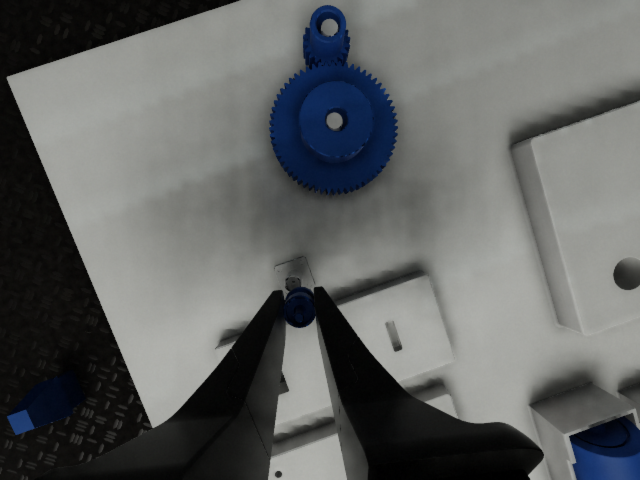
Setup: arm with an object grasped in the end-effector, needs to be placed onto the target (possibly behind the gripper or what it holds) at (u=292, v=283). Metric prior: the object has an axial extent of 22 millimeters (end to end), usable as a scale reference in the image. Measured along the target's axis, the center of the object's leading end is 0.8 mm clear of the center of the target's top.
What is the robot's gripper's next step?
Swing the object's back end 2 deg to the far side, pivoting on its leading end. Move the object 5.4 mm left and 7.6 mm to the near side. Then slide it straight on.
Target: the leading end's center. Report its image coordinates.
[300, 301]
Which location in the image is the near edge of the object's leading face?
[303, 286]
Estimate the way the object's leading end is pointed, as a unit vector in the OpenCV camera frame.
[-0.05, -0.03, 1.00]
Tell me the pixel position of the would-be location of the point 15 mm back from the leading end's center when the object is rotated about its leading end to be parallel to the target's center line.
[299, 313]
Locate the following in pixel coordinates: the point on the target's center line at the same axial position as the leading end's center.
[292, 284]
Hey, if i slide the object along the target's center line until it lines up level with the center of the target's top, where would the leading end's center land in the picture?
[300, 301]
